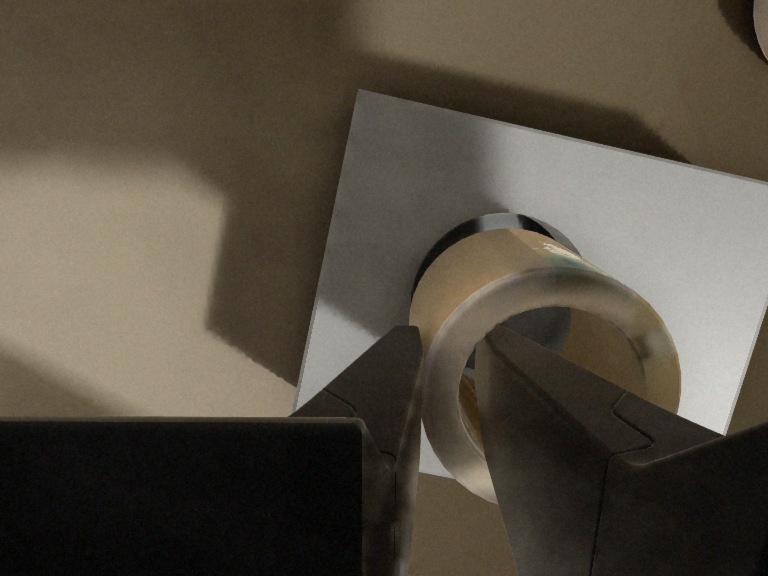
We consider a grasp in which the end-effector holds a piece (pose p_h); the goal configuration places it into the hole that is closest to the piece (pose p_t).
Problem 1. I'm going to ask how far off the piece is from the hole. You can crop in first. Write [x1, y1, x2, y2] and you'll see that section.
[320, 140, 630, 450]
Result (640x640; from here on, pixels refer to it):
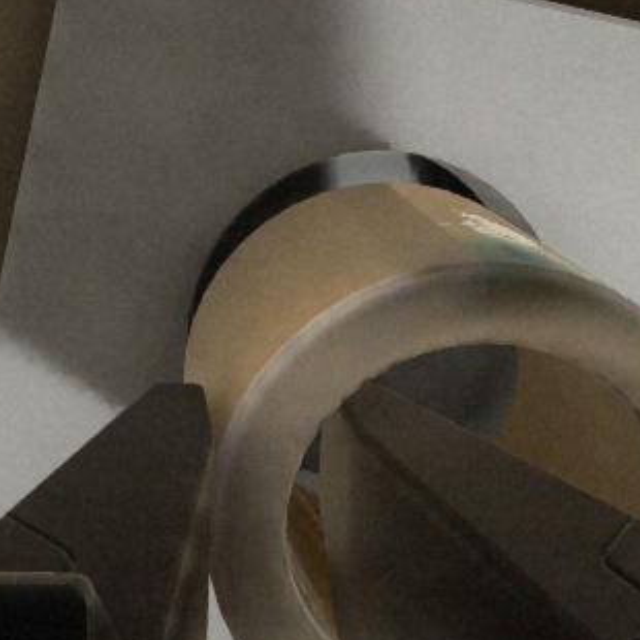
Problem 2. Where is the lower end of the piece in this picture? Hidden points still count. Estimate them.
[379, 377]
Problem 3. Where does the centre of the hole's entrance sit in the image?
[375, 340]
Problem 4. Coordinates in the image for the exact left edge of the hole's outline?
[186, 340]
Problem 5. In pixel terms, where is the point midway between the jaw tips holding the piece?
[247, 447]
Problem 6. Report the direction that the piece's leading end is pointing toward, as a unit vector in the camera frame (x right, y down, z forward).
[0.00, -0.23, 0.97]
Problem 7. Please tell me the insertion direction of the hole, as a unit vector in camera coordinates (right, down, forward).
[-0.02, -0.17, 0.98]
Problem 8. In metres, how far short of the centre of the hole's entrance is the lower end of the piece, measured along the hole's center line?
0.0115 m
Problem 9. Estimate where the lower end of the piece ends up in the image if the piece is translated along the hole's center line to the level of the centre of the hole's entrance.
[359, 353]
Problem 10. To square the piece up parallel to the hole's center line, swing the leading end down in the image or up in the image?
Down
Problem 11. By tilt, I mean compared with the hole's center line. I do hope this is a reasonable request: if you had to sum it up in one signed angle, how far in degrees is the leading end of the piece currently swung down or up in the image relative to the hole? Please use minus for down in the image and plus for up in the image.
+3°
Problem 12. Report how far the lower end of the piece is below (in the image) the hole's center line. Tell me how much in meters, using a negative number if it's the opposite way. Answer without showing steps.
0.0015
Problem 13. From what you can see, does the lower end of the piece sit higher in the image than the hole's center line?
No
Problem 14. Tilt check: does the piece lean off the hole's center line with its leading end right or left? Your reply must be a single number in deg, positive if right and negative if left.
1
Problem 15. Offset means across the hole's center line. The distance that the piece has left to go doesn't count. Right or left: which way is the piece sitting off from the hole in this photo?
left
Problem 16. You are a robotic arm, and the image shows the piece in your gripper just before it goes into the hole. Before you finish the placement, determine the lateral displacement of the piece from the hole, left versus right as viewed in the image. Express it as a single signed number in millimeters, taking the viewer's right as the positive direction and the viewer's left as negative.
-1.7 mm
